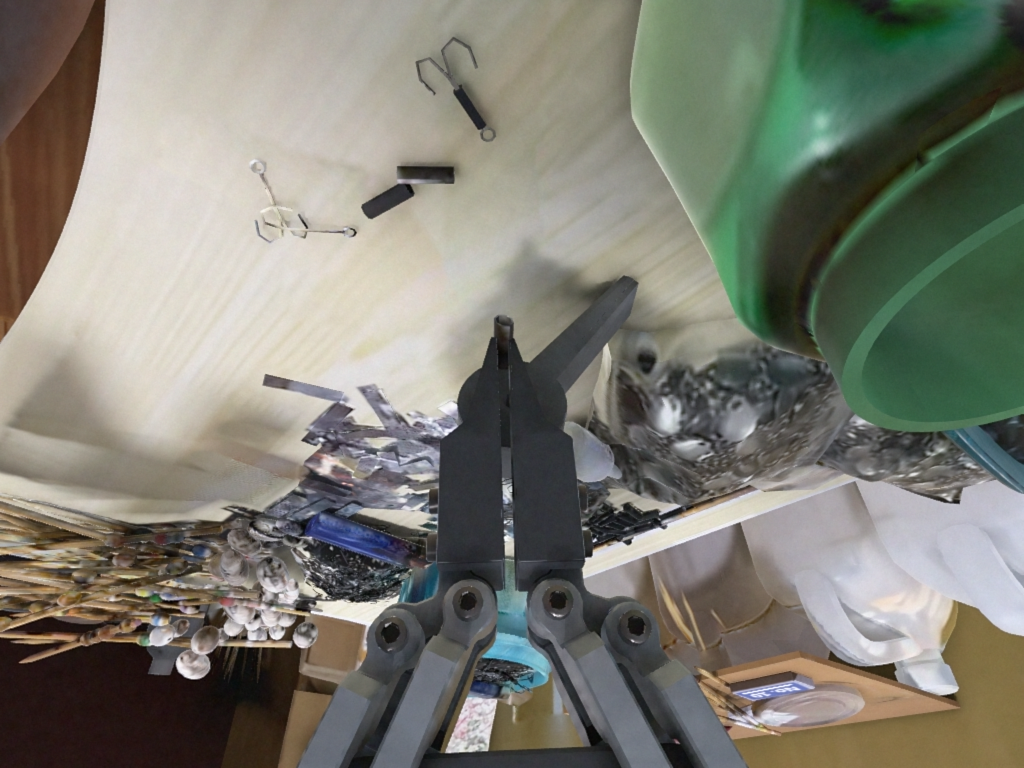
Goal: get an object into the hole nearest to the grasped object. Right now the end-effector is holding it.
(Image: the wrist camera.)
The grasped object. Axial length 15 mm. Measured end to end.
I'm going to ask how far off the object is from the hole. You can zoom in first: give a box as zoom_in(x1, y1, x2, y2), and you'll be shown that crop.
zoom_in(410, 290, 570, 450)
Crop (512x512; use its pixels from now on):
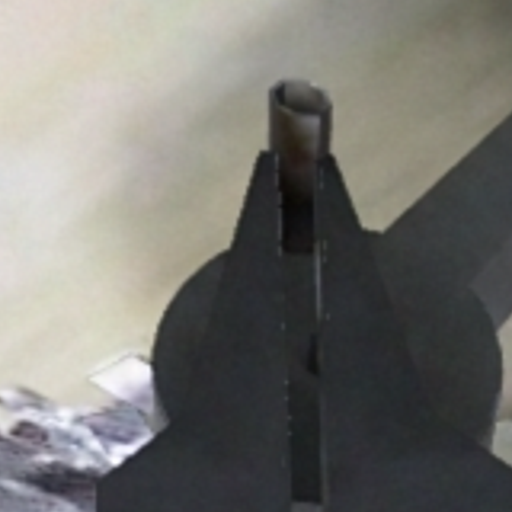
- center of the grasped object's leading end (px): (297, 235)
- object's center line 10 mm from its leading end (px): (299, 144)
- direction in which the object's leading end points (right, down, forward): [-0.03, 0.69, 0.72]
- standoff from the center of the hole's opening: 18.7 mm
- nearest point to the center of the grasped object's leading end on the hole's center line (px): (334, 223)
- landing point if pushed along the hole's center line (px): (293, 368)
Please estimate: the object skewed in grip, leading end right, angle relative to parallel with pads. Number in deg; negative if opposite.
-1
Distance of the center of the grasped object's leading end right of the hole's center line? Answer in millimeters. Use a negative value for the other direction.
-3.0
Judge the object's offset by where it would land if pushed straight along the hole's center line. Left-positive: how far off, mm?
3.0 mm
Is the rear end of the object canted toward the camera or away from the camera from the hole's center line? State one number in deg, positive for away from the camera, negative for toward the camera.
6
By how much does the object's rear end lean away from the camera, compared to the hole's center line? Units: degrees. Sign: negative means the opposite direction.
6
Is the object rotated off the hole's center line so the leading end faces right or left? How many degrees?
0°
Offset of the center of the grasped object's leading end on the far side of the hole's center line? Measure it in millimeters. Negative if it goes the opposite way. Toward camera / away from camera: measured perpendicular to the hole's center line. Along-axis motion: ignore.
-1.5
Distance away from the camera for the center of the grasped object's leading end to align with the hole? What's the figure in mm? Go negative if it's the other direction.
1.5
